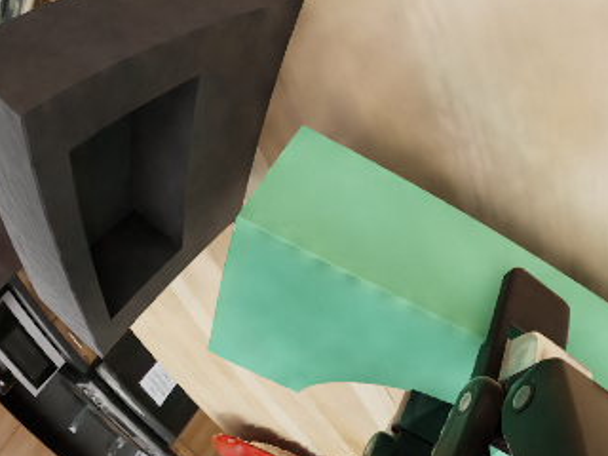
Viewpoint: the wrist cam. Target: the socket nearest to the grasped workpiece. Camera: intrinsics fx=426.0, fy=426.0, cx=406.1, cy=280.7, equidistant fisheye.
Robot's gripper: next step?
Swing the grasped workpiece's back end 9 degrees toward the bottom of the picture and 8 degrees nearer to the camera, pivoting on its leading end. Move the grasped workpiece 0.009 m toward the bottom of the picture and 0.005 m nearer to the camera. Then guide it straight in.
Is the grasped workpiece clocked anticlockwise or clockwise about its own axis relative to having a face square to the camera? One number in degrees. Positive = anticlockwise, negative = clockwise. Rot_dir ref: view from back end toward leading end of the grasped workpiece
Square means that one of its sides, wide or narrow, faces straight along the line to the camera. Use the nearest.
-34
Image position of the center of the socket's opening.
[141, 213]
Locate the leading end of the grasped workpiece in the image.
[242, 252]
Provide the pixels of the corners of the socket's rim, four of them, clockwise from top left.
[68, 151], [200, 74], [182, 247], [110, 321]
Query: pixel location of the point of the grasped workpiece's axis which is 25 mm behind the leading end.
[317, 289]
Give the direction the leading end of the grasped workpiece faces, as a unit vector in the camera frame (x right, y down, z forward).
[-0.86, -0.44, -0.26]
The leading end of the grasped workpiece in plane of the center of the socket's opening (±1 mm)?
no
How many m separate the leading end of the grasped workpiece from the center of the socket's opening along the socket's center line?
0.033 m
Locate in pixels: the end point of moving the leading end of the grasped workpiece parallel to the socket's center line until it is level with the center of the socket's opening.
[163, 194]
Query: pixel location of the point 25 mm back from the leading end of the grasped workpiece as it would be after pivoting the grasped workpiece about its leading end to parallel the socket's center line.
[311, 300]
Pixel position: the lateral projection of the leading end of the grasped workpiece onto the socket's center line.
[221, 275]
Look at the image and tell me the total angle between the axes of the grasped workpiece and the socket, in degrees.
12
